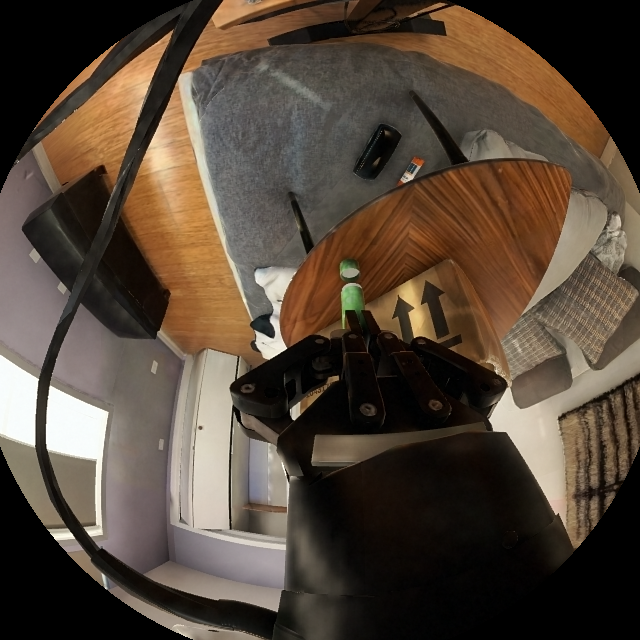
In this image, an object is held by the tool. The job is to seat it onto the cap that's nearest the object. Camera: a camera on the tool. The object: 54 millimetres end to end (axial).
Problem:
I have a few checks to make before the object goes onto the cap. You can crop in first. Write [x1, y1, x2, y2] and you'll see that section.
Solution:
[310, 230, 410, 330]
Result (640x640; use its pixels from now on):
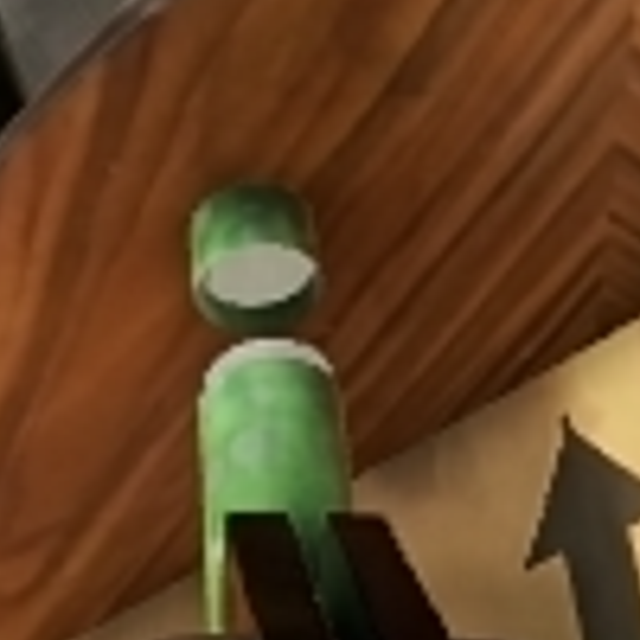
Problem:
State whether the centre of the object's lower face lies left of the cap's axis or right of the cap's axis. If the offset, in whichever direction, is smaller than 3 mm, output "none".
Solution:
none
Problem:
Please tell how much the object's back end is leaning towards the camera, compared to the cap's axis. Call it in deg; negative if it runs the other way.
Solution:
-0.7
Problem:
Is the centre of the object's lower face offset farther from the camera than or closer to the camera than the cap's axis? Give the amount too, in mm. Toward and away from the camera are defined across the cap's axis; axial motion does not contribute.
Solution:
8 mm closer
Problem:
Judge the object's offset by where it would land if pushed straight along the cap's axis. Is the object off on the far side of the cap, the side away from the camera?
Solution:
No
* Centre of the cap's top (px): (256, 266)
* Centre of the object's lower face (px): (267, 374)
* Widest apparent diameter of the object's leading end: 125 px
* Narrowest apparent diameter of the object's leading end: 80 px
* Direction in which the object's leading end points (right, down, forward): [0.00, -0.85, 0.53]
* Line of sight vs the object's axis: 50.9°
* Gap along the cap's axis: 27 mm
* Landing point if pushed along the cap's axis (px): (250, 230)
